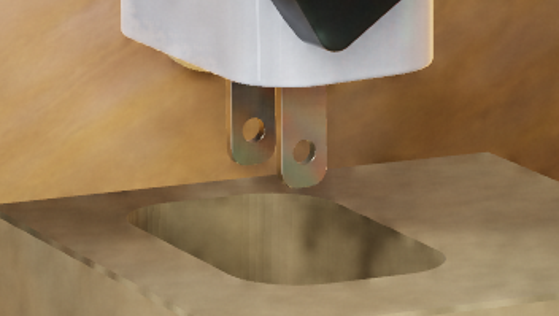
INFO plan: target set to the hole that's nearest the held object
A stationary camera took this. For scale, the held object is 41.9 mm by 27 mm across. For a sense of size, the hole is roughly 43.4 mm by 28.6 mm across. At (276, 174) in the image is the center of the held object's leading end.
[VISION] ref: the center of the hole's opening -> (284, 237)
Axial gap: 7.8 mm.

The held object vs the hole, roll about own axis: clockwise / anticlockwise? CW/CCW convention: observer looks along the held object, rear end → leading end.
Anticlockwise

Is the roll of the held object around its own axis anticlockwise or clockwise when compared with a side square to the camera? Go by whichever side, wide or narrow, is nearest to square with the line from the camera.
Anticlockwise

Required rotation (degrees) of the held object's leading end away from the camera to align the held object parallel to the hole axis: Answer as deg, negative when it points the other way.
-1
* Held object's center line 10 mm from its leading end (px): (275, 95)
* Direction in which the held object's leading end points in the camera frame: [0.00, 0.96, 0.27]
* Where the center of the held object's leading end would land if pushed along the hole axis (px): (275, 236)
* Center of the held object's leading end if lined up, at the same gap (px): (285, 176)
